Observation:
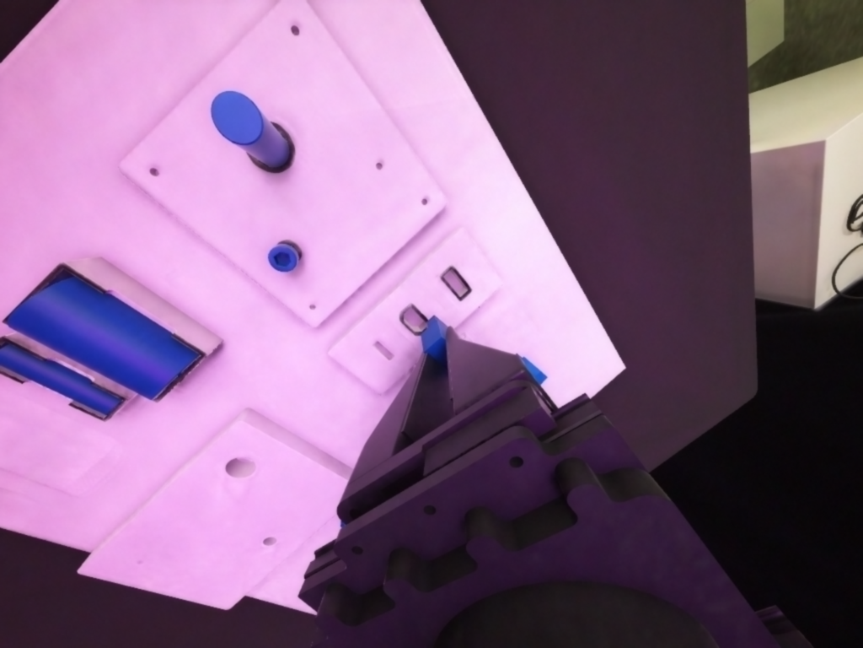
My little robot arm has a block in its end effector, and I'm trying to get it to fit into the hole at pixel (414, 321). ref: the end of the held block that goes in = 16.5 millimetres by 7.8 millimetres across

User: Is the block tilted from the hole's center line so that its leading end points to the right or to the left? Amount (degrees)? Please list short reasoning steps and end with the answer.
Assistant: Leading end at [439, 327]
20 mm back along its center line: [445, 348]
If it were straight, that would be at [450, 341]
The difference has a component of 4.8 px to the left
At about 1.91 px/mm, that's 4.8 / 1.91 = 2.5 mm
Its tail end leans asin(2.5 / 20) = 7° that way, so its leading end points to the right
=> Right, 7°

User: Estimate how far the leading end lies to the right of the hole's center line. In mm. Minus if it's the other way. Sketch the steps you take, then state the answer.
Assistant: Leading end at [439, 327], hole at [414, 321]
Gap along the axis ≈ 30.0 mm
Pushed straight in, it lands at [426, 312]
Its miss has a component of 12.2 px to the right
Scale that way ≈ 1.48 px/mm
Offset = 12.2 / 1.48 = 8.2 mm
=> 8.2

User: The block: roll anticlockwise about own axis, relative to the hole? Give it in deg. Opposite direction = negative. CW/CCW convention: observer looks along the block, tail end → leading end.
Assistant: 6

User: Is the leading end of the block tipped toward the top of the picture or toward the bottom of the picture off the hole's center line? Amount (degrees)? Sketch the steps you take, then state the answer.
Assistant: Leading end at [439, 327]
20 mm back along its center line: [445, 348]
If it were straight, that would be at [450, 341]
The difference has a component of 6.7 px toward the bottom of the picture
At about 1.82 px/mm, that's 6.7 / 1.82 = 3.7 mm
Its tail end leans asin(3.7 / 20) = 11° that way, so its leading end points toward the top of the picture
=> Up, 11°

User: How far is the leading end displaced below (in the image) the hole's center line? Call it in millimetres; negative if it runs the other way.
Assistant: -5.9

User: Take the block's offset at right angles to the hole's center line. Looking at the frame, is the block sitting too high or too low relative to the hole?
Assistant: Too high

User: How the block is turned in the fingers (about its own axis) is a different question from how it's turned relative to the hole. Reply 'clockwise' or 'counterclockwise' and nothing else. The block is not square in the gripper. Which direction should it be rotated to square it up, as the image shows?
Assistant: clockwise
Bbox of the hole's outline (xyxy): [403, 307, 427, 332]
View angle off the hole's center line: 22°
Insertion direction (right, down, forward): [-0.25, -0.33, 0.91]
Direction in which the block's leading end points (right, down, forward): [-0.12, -0.51, 0.85]
